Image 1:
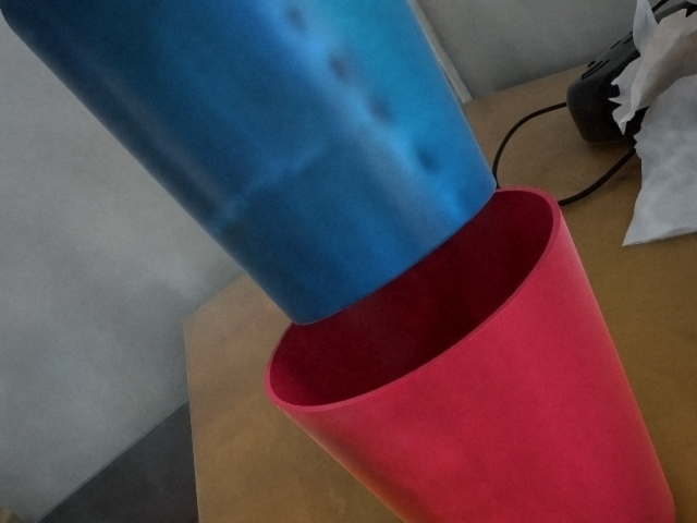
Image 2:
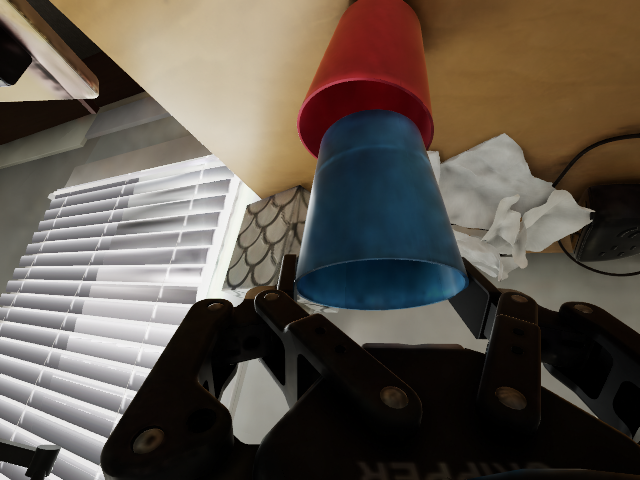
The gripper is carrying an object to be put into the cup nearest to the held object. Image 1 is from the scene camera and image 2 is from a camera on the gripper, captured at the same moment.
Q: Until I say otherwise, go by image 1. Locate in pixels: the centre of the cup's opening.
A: [399, 285]

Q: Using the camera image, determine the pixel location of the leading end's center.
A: [392, 251]

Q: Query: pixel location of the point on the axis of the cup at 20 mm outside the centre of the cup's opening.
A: [350, 215]

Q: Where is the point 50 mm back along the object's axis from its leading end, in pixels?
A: [265, 71]

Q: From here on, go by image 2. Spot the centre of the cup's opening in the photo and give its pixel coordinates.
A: [362, 135]

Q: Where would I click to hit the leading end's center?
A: [369, 148]

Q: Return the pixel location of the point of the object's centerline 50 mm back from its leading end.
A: [374, 225]

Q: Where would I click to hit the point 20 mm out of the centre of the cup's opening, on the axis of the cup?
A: [358, 164]

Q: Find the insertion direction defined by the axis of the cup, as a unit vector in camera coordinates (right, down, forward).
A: [0.17, -0.90, 0.40]

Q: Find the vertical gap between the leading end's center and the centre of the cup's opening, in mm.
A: 6.2 mm

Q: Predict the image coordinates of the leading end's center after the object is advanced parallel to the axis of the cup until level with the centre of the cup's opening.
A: [371, 139]

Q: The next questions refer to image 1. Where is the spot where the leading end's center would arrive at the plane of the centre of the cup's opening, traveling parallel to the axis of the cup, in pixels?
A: [406, 272]

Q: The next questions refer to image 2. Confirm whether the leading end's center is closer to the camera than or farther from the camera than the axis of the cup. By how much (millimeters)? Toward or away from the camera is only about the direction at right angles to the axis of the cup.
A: farther, 2.4 mm

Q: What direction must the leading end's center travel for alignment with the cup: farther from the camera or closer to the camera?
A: closer

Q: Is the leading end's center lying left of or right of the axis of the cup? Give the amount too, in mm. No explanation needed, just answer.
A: right, 4.9 mm

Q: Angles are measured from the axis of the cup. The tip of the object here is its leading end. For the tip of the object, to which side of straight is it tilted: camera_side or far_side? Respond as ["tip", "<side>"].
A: ["tip", "far_side"]

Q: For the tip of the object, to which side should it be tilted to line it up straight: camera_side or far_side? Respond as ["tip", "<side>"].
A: ["tip", "camera_side"]

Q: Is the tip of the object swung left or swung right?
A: It's swung left.

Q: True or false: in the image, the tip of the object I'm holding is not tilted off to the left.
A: False

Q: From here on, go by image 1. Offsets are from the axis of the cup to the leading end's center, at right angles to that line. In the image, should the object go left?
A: Yes

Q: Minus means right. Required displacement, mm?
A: 3.1 mm

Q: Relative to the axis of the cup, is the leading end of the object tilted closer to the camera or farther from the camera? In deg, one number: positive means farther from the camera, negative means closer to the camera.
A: -9
